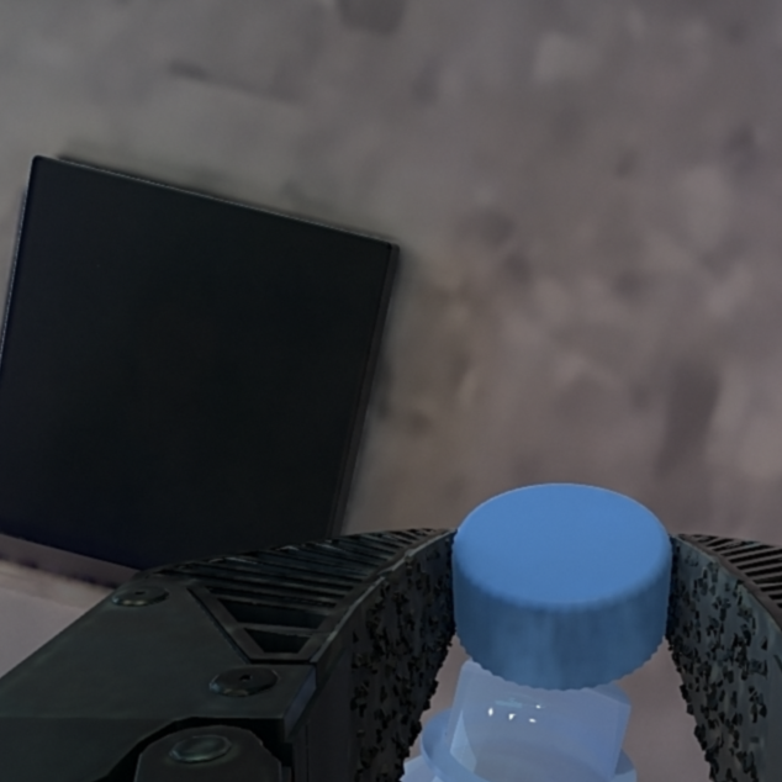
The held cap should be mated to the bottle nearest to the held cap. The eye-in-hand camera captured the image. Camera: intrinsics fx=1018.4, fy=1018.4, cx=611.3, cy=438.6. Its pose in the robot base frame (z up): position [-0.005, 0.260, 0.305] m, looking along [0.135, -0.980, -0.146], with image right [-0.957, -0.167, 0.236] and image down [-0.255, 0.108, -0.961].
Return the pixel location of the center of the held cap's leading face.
[561, 617]
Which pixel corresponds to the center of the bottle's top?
[546, 687]
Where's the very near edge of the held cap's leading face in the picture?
[550, 690]
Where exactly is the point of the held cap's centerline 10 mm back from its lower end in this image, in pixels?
[562, 560]
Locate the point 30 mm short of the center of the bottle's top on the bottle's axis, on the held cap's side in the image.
[594, 489]
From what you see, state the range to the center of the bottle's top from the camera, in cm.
15.2 cm
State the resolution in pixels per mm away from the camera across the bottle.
2.7
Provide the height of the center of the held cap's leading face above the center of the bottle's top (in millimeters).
11
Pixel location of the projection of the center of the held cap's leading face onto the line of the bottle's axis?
[563, 618]
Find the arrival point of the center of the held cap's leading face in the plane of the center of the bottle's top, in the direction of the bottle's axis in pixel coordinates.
[544, 685]
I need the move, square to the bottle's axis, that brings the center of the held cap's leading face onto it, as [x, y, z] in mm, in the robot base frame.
[-0.4, 0.4, 0.0]
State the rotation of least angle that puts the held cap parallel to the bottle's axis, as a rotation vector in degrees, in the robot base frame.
[22, -7, 0]
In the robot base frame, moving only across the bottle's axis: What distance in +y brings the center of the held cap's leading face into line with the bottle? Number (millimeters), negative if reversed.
0
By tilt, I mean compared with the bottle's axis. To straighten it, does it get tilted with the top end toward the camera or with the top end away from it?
Top away
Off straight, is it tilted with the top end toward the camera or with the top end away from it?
Top toward
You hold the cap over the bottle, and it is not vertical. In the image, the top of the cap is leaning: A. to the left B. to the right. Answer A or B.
A
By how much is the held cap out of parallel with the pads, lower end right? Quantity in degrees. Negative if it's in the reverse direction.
0
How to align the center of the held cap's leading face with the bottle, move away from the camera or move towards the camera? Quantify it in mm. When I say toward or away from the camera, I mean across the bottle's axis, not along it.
0 mm
